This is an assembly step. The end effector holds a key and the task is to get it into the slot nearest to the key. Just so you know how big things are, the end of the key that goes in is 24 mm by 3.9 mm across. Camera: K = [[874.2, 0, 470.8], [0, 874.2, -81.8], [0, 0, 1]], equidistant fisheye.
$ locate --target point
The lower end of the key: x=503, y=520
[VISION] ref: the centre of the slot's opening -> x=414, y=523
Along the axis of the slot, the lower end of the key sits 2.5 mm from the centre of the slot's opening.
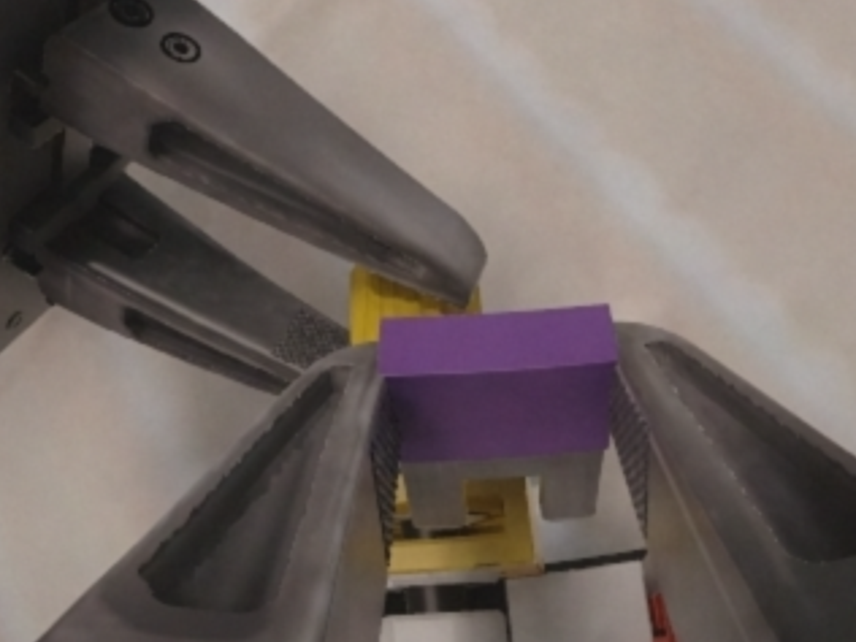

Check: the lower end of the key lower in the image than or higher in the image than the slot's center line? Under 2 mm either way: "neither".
neither
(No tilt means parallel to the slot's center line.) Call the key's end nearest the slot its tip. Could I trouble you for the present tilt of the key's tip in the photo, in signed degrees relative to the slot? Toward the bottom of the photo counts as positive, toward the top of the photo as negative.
+18°
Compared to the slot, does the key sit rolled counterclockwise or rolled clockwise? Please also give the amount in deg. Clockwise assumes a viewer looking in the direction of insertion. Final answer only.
clockwise, 1°
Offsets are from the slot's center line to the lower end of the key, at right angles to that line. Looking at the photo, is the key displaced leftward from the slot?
No
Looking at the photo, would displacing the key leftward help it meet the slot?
Yes
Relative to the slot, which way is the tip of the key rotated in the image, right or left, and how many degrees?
Left, 4 degrees
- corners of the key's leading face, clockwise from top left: x=420, y=516, x=585, y=505, x=588, y=521, x=420, y=532
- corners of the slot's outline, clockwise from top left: x=328, y=506, x=501, y=494, x=505, y=536, x=329, y=548
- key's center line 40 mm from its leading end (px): x=497, y=354
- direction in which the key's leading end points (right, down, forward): [0.04, 0.91, 0.41]
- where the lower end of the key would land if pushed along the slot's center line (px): x=505, y=522
